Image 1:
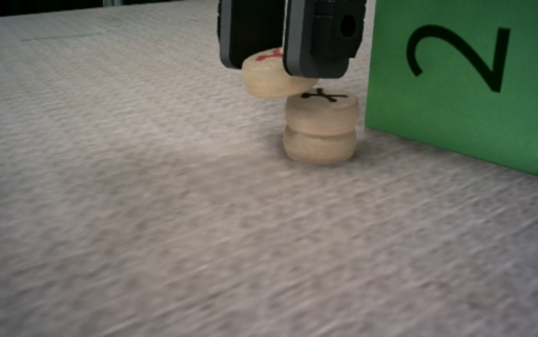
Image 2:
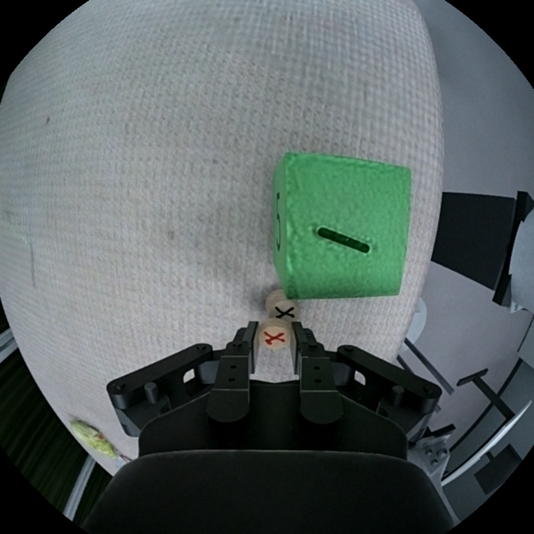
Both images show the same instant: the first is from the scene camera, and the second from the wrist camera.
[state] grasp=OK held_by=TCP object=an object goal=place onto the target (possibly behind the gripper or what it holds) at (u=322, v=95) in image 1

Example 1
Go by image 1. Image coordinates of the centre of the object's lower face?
(283, 86)

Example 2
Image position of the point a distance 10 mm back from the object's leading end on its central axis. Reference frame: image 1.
(278, 56)

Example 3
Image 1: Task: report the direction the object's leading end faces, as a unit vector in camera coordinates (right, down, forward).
[0.16, 0.89, 0.43]

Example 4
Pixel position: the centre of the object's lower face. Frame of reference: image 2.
(274, 329)

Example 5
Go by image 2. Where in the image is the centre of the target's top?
(284, 314)

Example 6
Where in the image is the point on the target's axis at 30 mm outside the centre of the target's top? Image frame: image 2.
(290, 337)

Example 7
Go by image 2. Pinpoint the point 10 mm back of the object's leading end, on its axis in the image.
(274, 338)

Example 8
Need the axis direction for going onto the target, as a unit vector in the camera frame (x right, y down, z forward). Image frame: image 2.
[-0.04, -0.29, 0.96]

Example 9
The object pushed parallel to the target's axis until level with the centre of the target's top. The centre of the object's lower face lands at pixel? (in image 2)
(274, 326)

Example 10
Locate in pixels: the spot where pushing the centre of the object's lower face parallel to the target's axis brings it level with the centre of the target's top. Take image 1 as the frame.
(283, 97)

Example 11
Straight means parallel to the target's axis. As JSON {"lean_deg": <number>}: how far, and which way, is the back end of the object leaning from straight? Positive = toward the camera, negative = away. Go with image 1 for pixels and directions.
{"lean_deg": 2.5}

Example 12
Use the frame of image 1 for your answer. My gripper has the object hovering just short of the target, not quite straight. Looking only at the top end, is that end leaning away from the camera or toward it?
Toward the camera.

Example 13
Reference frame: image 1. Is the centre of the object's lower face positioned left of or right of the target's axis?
left

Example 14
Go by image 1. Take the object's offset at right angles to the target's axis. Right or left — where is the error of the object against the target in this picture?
Left

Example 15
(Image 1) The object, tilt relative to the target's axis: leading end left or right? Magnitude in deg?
8.6° right

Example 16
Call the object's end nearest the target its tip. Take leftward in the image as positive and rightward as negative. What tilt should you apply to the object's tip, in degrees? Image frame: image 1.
8.6°

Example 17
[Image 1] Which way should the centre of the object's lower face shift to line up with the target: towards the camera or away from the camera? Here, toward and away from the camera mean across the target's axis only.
away

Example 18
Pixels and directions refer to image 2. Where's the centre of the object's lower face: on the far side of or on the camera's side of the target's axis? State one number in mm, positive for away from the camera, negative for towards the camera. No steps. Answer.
9

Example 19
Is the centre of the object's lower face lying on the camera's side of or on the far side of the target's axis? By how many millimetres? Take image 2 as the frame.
9 mm to the far side
